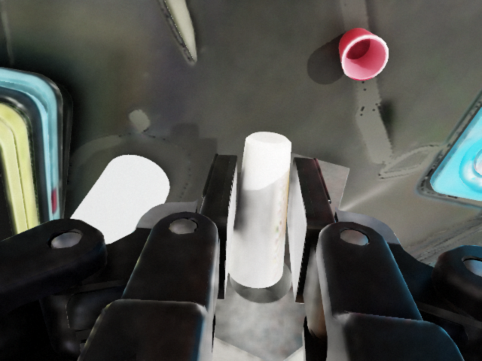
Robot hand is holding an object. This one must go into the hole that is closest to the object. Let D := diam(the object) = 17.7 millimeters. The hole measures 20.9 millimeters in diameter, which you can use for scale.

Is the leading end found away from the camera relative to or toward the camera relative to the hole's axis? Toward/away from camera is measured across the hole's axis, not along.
toward

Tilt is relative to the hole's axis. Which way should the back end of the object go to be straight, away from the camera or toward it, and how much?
Toward the camera, 12 degrees.

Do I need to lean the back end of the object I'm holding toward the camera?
Yes.
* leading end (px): (254, 269)
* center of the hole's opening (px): (260, 276)
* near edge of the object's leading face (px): (252, 288)
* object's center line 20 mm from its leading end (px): (260, 216)
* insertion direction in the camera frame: [-0.04, 0.80, 0.60]
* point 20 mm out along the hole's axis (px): (265, 234)
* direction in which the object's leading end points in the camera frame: [-0.07, 0.90, 0.42]
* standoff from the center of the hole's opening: 5.8 mm
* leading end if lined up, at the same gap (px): (262, 264)
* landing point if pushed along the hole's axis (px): (253, 281)
